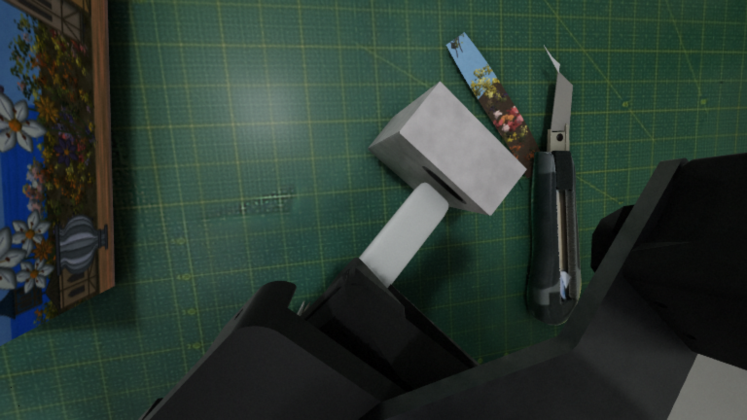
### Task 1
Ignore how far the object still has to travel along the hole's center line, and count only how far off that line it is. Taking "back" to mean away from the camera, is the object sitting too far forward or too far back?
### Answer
too far back

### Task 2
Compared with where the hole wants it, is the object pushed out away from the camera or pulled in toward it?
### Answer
Pushed out

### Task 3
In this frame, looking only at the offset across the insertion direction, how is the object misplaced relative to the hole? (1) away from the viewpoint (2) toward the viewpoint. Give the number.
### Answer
1

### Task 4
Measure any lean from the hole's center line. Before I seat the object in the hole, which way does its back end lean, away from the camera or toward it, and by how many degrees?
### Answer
Toward the camera, by 4 degrees.

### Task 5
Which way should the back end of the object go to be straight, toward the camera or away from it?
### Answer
Away from the camera, by 4°.

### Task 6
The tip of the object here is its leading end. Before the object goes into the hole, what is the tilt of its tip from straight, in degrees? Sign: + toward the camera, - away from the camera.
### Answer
-4°
